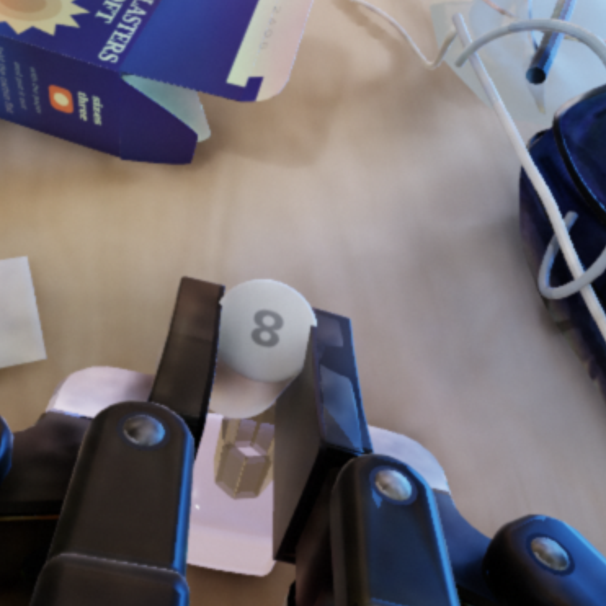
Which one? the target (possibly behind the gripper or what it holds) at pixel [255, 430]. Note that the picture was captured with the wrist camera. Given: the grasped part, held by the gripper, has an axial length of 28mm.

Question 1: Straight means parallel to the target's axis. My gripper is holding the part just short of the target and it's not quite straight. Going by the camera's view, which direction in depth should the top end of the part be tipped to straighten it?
Away from the camera
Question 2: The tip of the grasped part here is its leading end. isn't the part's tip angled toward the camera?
no
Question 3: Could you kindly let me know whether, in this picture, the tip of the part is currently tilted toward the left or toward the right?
The tip is tilted toward the left.
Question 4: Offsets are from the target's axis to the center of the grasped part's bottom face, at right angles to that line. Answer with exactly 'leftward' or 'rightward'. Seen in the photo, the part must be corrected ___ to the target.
rightward
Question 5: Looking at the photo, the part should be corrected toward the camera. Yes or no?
Yes
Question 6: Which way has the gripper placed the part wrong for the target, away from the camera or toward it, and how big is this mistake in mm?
Away from the camera, 8.1 mm.
